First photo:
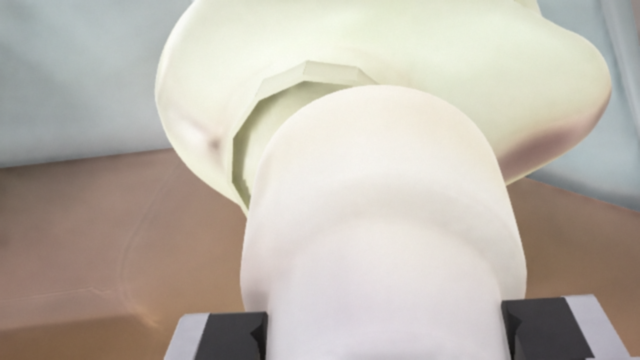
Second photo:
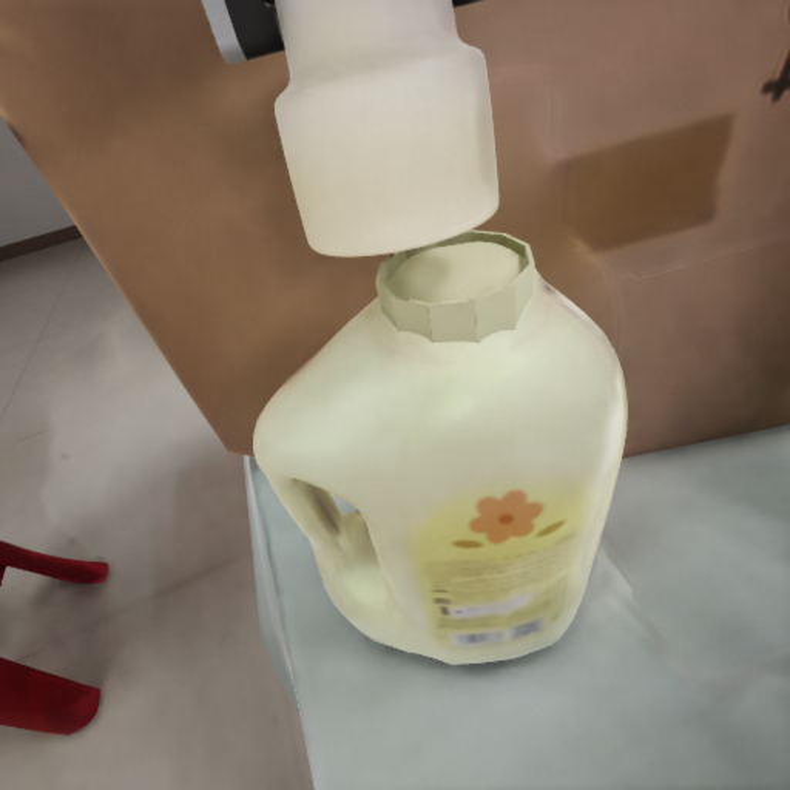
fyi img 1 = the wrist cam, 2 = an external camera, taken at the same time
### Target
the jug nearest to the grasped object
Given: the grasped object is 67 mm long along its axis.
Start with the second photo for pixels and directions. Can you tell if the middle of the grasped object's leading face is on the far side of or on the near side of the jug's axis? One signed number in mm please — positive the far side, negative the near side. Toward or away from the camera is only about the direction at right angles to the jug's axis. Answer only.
0
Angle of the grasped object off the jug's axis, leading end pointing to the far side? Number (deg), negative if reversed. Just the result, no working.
-6.0
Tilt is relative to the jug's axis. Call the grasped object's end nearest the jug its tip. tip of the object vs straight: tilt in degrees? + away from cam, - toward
-6.0°
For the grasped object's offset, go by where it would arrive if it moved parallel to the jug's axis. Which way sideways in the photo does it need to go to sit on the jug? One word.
right
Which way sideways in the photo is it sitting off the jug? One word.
left
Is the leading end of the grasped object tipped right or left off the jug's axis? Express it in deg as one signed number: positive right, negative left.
0.8
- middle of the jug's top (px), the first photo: [321, 169]
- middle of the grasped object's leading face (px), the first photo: [375, 194]
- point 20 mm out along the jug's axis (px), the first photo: [316, 204]
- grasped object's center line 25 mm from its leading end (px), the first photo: [379, 260]
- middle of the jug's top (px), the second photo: [452, 263]
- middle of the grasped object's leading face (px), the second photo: [402, 223]
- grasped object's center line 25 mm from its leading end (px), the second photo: [385, 129]
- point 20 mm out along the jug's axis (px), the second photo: [446, 199]
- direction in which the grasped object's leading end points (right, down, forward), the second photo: [0.19, 0.80, 0.57]
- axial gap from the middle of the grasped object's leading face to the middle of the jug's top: 16 mm
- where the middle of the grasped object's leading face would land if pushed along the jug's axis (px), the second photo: [409, 270]
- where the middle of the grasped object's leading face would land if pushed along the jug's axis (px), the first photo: [374, 168]
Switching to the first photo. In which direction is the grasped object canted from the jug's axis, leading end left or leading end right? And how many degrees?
1.1° left
